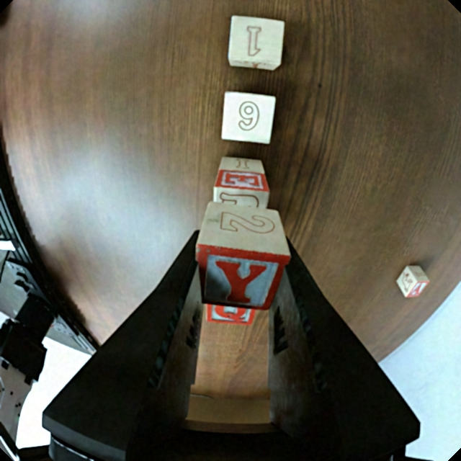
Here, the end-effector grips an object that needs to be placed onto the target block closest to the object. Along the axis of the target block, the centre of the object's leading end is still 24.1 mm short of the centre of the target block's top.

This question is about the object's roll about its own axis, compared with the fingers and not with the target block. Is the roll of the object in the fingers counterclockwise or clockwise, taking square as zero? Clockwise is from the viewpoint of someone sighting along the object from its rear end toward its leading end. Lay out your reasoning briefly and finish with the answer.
Across its leading end, its midline runs from x=205, y=229 to x=271, y=238
Square in the fingers, that would run from x=205, y=232 to x=271, y=236
So it's rolled about 5° clockwise
Answer: Clockwise
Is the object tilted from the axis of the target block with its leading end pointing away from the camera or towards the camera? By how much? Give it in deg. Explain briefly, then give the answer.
If it were straight, the object would be seen about 35° from end-on
It's seen about 34° from end-on
Its rear end leans 35 - 34 = 1° towards the camera, so its leading end points away from the camera
Answer: 1° away
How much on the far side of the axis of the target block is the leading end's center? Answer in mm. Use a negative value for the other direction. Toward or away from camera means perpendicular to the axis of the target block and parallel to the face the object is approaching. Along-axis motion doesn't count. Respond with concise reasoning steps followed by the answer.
Leading end at x=238, y=234, target block at x=239, y=213
Gap along the axis ≈ 24.1 mm
Pushed straight on, it lands at x=239, y=208
Its miss has a component of 5.0 px towards the camera
Scale that way ≈ 1.58 px/mm
Offset = 5.0 / 1.58 = 3.2 mm
Answer: -3.2
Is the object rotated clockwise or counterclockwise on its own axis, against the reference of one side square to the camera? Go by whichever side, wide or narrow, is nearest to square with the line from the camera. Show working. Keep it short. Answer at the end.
Across its leading end, its midline runs from x=205, y=229 to x=271, y=238
Square to the camera, that would run from x=205, y=233 to x=271, y=235
So it's rolled about 8° clockwise
Answer: Clockwise
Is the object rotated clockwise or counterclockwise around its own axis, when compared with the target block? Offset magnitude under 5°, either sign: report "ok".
ok
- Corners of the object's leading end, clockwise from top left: x=208, y=200, x=279, y=210, x=263, y=262, x=203, y=255
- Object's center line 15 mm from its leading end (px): x=238, y=255
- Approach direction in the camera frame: [0.05, -0.57, 0.82]
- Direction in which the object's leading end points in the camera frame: [0.04, -0.55, 0.84]
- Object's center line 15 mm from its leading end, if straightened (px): x=238, y=256
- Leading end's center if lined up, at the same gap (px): x=238, y=239
